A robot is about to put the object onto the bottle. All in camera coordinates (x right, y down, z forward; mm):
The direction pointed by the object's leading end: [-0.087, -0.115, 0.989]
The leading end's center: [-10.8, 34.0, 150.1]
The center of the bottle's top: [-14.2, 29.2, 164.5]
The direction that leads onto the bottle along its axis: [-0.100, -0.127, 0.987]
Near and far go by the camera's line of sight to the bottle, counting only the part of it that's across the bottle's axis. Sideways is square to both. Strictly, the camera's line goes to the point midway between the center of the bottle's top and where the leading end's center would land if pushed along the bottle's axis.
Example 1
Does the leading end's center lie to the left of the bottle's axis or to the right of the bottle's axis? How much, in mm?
1.7 mm right
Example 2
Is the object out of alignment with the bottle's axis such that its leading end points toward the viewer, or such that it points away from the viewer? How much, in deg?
1° away
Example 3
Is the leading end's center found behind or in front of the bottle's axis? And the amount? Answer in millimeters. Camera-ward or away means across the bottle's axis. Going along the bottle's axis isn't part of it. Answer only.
3.0 mm behind
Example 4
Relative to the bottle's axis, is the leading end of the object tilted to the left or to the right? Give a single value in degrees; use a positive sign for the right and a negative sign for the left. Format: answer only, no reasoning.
1
